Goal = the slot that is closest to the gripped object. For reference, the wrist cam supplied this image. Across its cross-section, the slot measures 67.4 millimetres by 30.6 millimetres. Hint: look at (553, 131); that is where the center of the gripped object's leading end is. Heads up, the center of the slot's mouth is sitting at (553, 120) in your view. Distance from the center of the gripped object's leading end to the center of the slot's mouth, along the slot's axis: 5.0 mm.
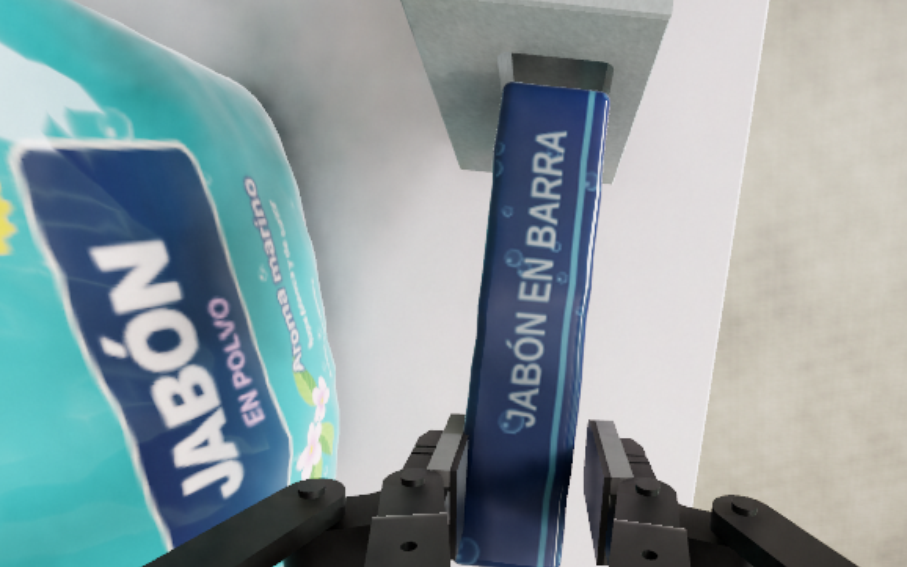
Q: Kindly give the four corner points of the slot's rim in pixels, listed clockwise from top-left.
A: (496, 50), (617, 63), (592, 167), (510, 159)
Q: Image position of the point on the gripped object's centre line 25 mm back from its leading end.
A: (544, 213)
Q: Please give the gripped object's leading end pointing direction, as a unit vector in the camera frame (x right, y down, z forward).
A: [0.11, -0.99, 0.01]
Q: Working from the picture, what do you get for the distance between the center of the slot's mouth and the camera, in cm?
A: 19.2 cm
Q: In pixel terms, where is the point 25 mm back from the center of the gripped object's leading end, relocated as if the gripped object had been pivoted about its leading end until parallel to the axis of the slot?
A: (545, 211)
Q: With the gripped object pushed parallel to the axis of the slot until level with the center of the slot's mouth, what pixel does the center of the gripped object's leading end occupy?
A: (555, 115)
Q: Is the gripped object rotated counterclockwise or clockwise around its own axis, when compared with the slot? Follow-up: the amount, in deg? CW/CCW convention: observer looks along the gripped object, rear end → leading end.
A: 1° clockwise
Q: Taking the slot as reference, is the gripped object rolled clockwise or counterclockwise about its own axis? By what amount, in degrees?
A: 1° clockwise
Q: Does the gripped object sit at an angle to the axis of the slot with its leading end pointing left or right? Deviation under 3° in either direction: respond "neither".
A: neither
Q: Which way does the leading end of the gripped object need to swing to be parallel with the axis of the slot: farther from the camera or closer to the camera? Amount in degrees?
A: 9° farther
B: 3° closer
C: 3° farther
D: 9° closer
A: C
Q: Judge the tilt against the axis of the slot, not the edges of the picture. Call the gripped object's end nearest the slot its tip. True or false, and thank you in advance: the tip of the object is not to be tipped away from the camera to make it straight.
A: False
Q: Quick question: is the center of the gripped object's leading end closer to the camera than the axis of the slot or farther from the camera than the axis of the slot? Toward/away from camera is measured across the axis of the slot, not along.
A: closer
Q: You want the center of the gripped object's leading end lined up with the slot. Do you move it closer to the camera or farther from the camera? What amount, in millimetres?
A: 3 mm farther
